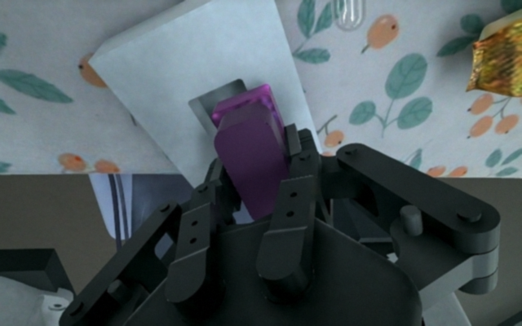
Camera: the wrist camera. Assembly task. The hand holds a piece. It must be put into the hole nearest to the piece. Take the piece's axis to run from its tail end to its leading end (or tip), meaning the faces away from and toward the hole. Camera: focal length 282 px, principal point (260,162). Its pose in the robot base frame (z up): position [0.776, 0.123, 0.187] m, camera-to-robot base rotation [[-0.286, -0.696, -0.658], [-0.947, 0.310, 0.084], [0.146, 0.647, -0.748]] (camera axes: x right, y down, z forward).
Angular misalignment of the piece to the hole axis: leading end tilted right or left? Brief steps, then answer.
Leading end at (261,141)
30 mm back along its center line: (261,166)
If it were straight, that would be at (270,174)
The difference has a component of 7.7 px left
At about 1.9 px/mm, that's 7.7 / 1.9 = 4.1 mm
Its tail end leans asin(4.1 / 30) = 8° that way, so its leading end points right
So: right
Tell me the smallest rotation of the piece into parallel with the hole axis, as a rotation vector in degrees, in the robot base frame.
[6, -13, 0]
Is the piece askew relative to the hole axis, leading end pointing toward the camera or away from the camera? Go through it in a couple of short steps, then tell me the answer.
If it were straight, the piece would be seen about 37° from end-on
It's seen about 26° from end-on
Its tail end leans 37 - 26 = 11° toward the camera, so its leading end points away from the camera
So: away
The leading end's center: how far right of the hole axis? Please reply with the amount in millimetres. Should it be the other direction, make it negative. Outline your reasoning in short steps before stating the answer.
Leading end at (261,141), hole at (237,132)
Gap along the axis ≈ 14.5 mm
Pushed straight in, it lands at (258,127)
Its miss has a component of 21.7 px right
Scale that way ≈ 1.54 px/mm
Offset = 21.7 / 1.54 = 14.1 mm
So: 14.1
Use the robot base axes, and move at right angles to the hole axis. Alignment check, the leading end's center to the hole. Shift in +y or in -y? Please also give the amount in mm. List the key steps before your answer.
Move right ≈ -14.1 mm, along [-0.16, -0.99, 0.00]
Move away from the camera ≈ 0.3 mm, along [-0.99, 0.16, 0.00]
y: -14.1 × -0.99 + 0.3 × 0.16 = 14.0 mm
So: +y, 14.0 mm
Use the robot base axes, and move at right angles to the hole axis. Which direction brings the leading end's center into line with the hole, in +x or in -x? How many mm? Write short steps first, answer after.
Move right ≈ -14.1 mm, along [-0.16, -0.99, 0.00]
Move away from the camera ≈ 0.3 mm, along [-0.99, 0.16, 0.00]
x: -14.1 × -0.16 + 0.3 × -0.99 = 2.0 mm
So: +x, 2.0 mm
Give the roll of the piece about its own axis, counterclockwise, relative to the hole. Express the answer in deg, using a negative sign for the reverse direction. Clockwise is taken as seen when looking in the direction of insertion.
-1
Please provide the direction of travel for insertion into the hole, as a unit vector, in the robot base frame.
[0.00, 0.00, -1.00]
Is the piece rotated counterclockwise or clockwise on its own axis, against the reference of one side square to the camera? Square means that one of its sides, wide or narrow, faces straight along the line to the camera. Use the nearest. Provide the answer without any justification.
counterclockwise
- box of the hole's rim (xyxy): [186, 77, 278, 174]
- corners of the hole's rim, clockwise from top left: (186,101), (241,77), (278,157), (234,174)
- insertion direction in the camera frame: [-0.15, -0.65, 0.75]
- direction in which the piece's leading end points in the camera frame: [0.02, -0.51, 0.86]
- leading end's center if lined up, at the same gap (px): (239,145)
